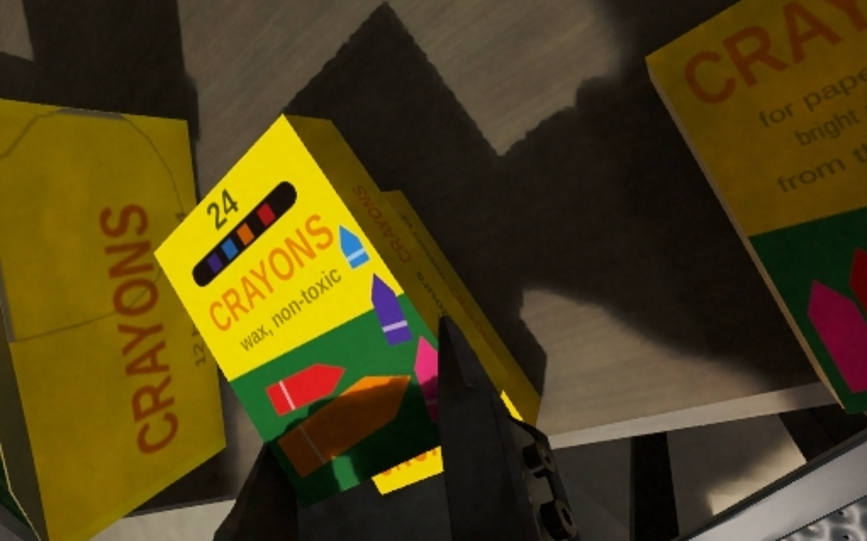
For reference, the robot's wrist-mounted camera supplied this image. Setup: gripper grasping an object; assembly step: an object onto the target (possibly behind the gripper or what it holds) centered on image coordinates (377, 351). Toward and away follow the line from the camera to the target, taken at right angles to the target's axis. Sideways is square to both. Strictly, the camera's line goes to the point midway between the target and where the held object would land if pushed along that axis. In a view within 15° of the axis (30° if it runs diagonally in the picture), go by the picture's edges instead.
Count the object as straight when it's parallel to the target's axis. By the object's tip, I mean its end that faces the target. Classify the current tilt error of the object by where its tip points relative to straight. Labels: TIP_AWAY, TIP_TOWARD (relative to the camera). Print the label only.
TIP_AWAY
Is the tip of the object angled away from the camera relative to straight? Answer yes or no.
yes
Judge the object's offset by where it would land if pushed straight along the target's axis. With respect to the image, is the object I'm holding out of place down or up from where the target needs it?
up
